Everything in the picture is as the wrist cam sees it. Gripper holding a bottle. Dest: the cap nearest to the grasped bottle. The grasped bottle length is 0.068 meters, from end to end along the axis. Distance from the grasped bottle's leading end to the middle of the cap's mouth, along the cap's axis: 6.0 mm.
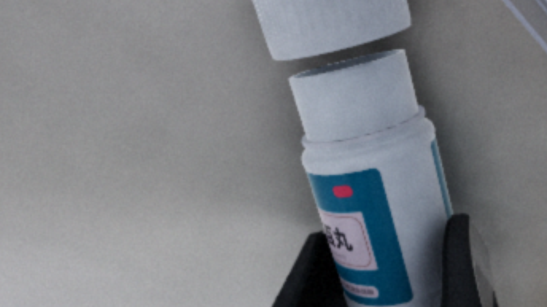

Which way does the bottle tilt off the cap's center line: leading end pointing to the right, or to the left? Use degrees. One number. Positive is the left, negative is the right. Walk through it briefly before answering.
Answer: Leading end at (347, 63)
50 mm back along its center line: (393, 234)
If it were straight, that would be at (394, 228)
The difference has a component of 2.0 px to the left
At about 3.43 px/mm, that's 2.0 / 3.43 = 0.6 mm
Its rear end leans asin(0.6 / 50) = 1° that way, so its leading end points to the right
Answer: -1
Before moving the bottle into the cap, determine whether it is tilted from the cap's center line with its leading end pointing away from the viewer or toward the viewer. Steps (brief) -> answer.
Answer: Leading end at (347, 63)
50 mm back along its center line: (393, 234)
If it were straight, that would be at (394, 228)
The difference has a component of 6.0 px toward the viewer
At about 1.64 px/mm, that's 6.0 / 1.64 = 3.7 mm
Its rear end leans asin(3.7 / 50) = 4° that way, so its leading end points away from the viewer
Answer: away
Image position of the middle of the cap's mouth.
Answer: (342, 40)
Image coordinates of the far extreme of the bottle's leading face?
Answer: (346, 60)
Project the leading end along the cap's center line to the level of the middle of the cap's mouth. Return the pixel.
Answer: (340, 40)
